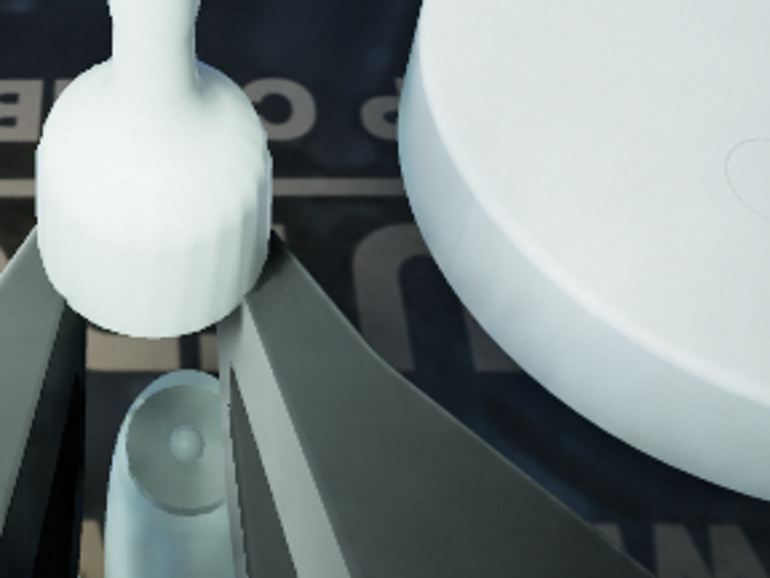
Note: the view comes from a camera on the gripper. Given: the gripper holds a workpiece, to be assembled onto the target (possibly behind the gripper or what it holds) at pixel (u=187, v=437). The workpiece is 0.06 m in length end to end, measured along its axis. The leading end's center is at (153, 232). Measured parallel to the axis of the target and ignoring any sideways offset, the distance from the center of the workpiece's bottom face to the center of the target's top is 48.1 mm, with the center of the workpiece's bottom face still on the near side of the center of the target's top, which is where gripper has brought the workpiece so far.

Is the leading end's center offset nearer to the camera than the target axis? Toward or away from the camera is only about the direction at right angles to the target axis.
yes
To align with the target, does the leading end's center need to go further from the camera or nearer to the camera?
further
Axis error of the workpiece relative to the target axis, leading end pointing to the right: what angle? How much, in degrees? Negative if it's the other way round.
0
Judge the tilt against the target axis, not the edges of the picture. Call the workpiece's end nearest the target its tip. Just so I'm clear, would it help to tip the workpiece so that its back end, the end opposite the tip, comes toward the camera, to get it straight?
Yes
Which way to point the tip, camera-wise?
Away from the camera.
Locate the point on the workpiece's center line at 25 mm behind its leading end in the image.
(154, 10)
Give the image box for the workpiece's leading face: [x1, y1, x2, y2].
[37, 139, 269, 340]
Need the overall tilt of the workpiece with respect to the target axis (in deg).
2°
